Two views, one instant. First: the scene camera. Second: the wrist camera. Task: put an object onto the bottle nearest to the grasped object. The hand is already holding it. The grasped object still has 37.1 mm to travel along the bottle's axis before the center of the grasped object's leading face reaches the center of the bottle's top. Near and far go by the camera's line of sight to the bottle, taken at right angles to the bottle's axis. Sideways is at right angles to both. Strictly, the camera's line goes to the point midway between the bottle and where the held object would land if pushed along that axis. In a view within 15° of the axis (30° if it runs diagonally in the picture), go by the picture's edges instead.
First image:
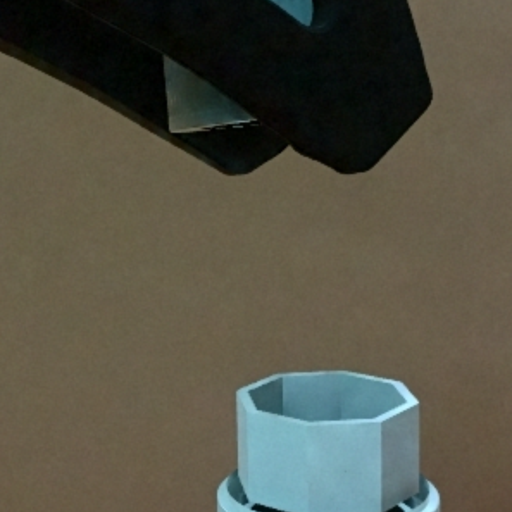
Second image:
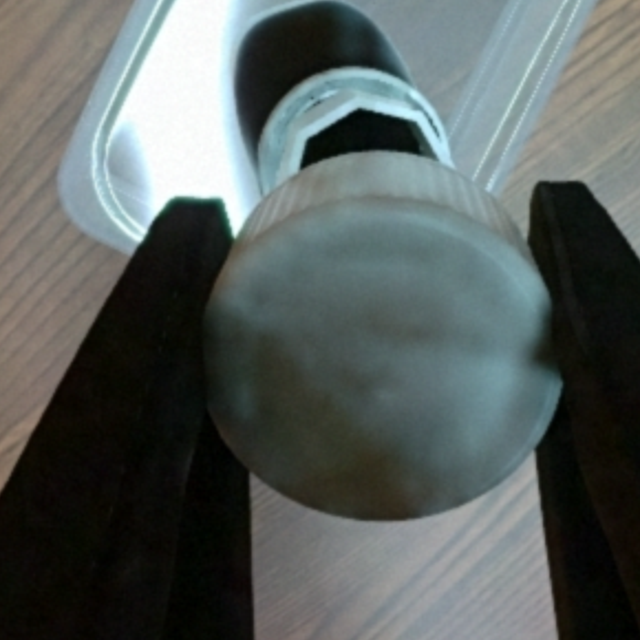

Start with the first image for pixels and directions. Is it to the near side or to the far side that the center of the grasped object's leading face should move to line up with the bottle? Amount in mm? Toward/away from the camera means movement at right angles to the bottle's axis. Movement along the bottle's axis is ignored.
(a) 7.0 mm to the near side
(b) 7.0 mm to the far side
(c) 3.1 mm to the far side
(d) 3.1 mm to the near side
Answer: d
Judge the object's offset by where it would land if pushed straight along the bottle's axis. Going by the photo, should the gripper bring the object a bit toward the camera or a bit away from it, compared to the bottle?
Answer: A bit toward the camera, 3.1 mm.
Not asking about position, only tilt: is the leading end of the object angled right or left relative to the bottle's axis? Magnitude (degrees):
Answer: right, 6°
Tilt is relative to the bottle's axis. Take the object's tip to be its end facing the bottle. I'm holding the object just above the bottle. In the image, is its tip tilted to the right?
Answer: Yes
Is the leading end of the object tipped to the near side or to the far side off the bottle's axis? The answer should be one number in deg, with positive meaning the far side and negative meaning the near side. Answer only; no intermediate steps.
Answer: -8
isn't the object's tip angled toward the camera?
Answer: yes
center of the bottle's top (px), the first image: (326, 396)
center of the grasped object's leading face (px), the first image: (281, 119)
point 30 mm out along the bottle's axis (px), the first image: (323, 175)
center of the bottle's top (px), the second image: (369, 184)
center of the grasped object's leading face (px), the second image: (380, 304)
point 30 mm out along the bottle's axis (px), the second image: (416, 245)
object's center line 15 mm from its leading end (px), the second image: (381, 376)
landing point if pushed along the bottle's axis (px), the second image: (333, 211)
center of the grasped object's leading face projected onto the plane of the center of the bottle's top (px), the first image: (286, 389)
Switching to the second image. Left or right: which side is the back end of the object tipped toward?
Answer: Left
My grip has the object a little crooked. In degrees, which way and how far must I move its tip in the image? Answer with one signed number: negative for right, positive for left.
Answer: 9°
